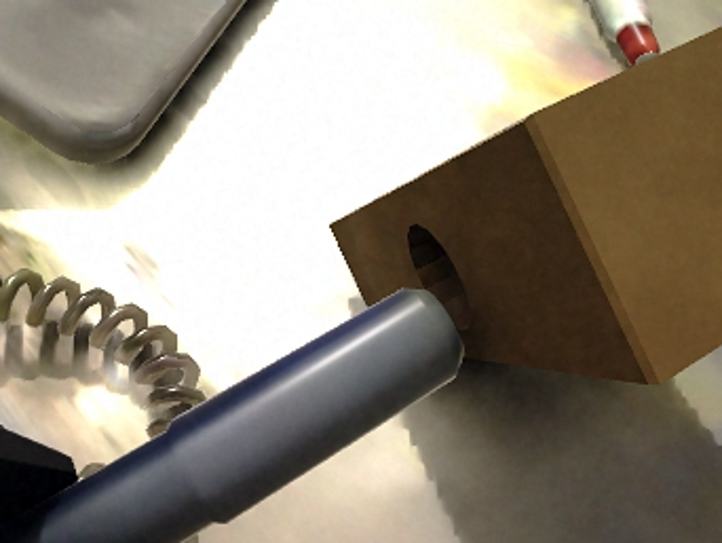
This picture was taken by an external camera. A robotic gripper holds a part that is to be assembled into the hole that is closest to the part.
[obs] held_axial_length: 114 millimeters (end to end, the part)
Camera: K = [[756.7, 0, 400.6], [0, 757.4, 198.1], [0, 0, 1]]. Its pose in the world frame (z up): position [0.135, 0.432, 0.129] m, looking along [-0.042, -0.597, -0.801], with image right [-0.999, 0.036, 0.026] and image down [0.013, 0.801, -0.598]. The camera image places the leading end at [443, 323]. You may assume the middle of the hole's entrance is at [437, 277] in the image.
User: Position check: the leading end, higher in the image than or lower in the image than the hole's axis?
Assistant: Lower
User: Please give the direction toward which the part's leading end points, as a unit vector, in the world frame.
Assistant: [-0.86, -0.50, 0.07]
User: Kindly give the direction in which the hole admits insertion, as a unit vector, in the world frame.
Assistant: [-0.87, -0.49, 0.00]
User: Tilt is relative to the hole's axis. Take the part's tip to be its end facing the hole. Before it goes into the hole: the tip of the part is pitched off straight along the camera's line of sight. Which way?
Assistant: Toward the lens
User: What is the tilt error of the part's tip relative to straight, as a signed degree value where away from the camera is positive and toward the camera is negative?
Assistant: -3.2°
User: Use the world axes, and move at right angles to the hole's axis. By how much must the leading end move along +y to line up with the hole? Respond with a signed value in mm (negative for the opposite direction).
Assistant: -5
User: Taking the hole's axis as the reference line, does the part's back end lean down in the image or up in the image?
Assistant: Down
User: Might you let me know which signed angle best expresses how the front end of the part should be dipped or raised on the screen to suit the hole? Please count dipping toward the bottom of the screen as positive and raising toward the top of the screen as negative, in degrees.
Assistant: +2.4°
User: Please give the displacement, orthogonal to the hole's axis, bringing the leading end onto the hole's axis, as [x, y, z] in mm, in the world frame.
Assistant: [2.6, -4.7, 1.6]
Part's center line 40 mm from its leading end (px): [153, 498]
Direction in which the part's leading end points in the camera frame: [0.85, -0.45, 0.28]
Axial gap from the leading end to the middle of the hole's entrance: 3 mm
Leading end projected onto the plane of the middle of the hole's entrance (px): [459, 314]
